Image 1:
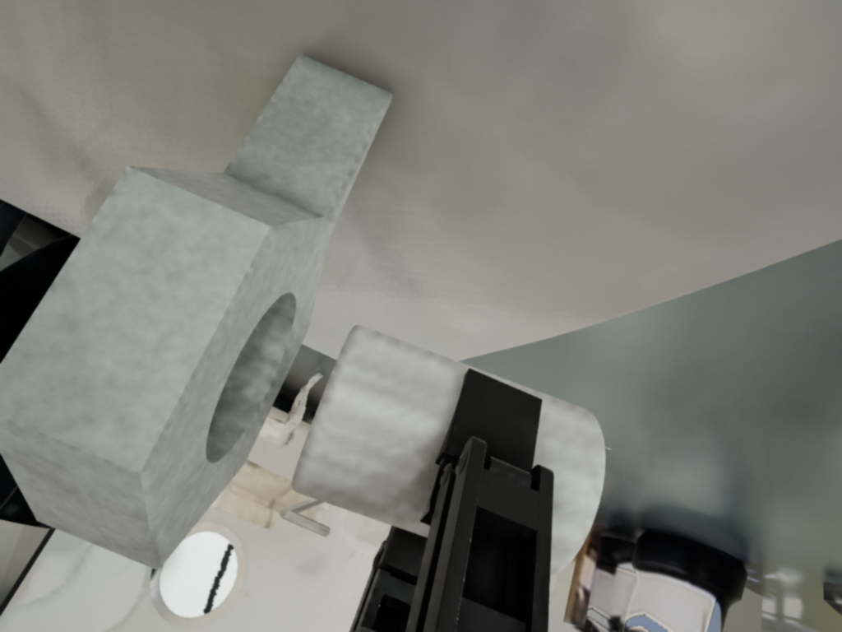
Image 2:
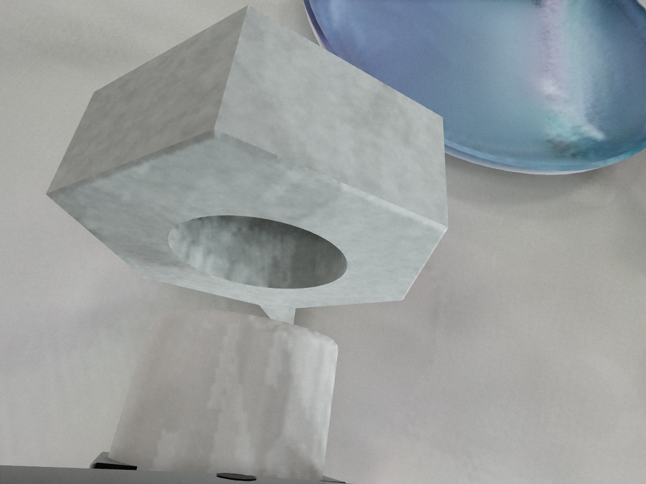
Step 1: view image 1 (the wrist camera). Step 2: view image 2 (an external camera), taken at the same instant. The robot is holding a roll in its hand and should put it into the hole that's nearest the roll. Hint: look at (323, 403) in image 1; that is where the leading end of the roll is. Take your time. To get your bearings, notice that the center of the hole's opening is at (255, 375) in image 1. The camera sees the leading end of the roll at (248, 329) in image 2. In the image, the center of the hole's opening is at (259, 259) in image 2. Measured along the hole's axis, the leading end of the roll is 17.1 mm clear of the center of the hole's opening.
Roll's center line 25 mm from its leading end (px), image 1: (422, 439)
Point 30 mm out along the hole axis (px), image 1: (373, 424)
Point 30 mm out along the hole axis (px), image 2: (236, 391)
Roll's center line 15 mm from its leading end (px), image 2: (233, 401)
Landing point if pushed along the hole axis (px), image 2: (261, 259)
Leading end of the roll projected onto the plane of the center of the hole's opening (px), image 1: (255, 375)

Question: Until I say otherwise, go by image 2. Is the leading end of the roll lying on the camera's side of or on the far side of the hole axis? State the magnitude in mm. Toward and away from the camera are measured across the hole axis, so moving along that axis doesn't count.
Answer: 0.0 mm

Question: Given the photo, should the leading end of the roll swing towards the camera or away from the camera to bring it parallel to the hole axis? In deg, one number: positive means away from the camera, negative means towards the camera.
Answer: +3

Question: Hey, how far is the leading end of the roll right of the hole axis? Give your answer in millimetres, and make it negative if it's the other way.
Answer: +0.4

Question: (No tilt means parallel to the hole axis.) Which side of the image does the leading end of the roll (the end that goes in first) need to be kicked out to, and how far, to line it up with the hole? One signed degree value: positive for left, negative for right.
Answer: 2°

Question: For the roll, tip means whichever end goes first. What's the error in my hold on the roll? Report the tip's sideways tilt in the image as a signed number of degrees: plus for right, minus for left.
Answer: 2°

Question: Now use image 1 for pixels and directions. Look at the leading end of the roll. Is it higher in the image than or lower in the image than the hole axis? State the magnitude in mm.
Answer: 0.1 mm higher
